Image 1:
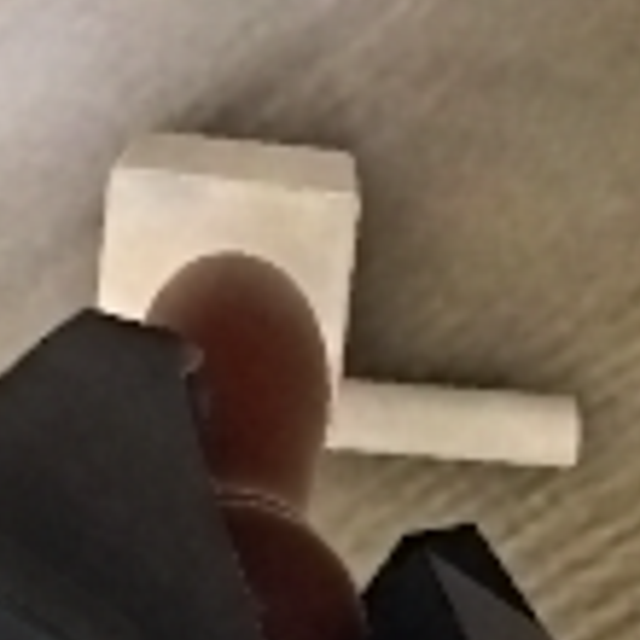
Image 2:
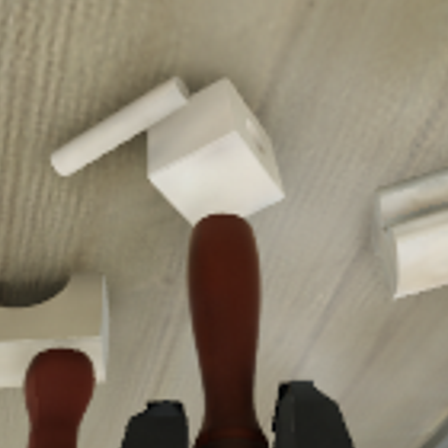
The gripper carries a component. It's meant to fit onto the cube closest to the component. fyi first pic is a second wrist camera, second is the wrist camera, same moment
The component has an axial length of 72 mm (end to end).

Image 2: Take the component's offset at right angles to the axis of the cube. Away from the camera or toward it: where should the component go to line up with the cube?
Toward it
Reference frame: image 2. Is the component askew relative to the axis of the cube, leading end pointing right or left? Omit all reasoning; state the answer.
right
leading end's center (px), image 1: [230, 328]
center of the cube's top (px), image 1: [220, 311]
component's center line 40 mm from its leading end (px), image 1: [230, 490]
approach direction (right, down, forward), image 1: [0.13, -0.13, 0.98]
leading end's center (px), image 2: [221, 233]
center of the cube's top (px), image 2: [218, 189]
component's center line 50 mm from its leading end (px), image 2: [229, 411]
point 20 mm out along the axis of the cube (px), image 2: [225, 241]
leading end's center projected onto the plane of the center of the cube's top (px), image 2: [217, 197]
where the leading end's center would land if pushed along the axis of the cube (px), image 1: [238, 291]
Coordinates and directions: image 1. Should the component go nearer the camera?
No
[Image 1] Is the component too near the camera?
Yes
